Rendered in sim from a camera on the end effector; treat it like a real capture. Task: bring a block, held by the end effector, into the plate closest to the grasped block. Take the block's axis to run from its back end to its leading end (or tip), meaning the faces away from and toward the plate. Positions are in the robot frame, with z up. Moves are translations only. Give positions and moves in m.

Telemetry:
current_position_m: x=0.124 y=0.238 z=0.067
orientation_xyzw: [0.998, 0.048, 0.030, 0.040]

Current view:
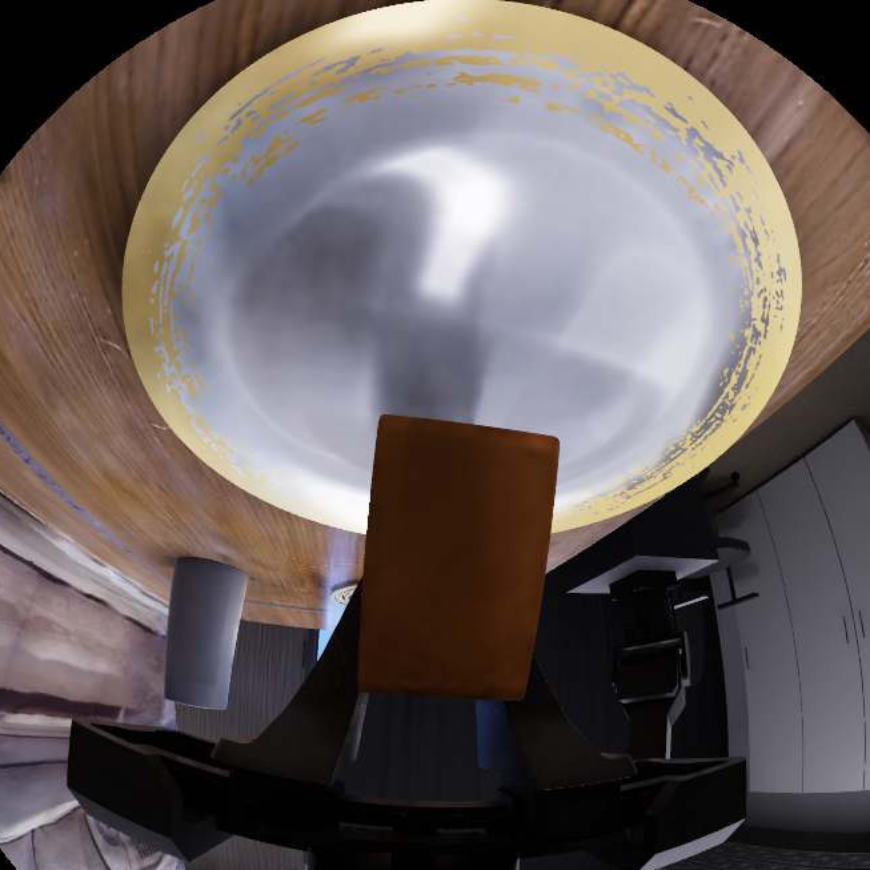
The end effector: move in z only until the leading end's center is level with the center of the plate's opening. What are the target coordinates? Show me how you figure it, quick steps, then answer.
Now at x=0.124 y=0.238 z=0.067
Move by x=0.000 y=0.000 z=-0.026
x: 0.124 + 0.000 = 0.124
y: 0.238 + 0.000 = 0.238
z: 0.067 - 0.026 = 0.041
Answer: x=0.124 y=0.238 z=0.041
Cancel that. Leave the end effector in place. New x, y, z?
x=0.124 y=0.238 z=0.067
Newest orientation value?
[0.998, 0.048, 0.030, 0.040]
